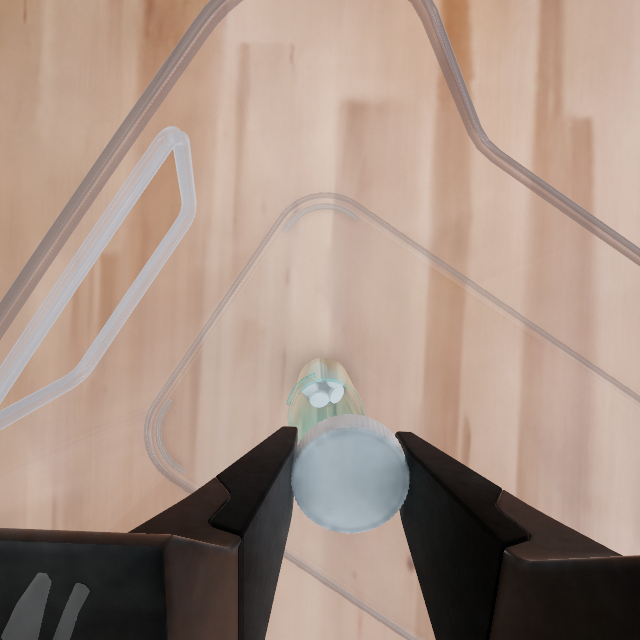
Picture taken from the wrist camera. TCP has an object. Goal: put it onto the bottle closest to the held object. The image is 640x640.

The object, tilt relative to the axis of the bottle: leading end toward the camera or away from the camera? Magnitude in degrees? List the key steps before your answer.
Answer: If it were straight, the object would be seen about 21° from end-on
It's seen about 32° from end-on
Its rear end leans 32 - 21 = 11° away from the camera, so its leading end points toward the camera
=> Toward, 11 degrees
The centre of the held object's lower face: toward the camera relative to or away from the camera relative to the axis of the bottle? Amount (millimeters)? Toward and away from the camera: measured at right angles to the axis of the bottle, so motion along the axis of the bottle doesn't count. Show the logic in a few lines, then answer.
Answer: Leading end at [348, 465], bottle at [326, 417]
Gap along the axis ≈ 23.5 mm
Pushed straight on, it lands at [342, 435]
Its miss has a component of 20.6 px away from the camera
Scale that way ≈ 3.4 px/mm
Offset = 20.6 / 3.4 = 6.1 mm
=> Away, 6.1 mm
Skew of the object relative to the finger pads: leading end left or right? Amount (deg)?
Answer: 0 degrees
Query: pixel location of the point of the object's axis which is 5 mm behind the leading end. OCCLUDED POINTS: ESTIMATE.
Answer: [350, 478]
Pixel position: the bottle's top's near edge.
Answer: [320, 378]
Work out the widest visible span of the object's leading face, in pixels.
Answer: 112 px
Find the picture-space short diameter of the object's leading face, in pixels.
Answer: 101 px
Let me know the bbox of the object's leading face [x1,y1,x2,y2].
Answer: [292, 413, 404, 514]
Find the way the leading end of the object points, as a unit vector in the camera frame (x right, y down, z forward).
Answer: [0.01, -0.20, 0.98]
